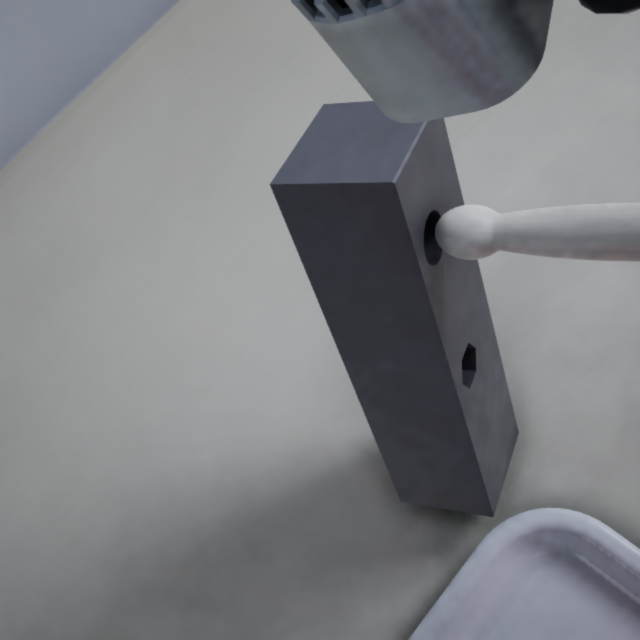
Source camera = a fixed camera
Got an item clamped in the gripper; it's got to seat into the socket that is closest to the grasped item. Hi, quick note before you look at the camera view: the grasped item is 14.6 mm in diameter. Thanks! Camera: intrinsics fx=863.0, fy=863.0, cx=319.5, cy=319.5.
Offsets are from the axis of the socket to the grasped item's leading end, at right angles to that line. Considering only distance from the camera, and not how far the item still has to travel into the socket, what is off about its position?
It is too close to the camera

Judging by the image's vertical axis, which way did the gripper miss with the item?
Up
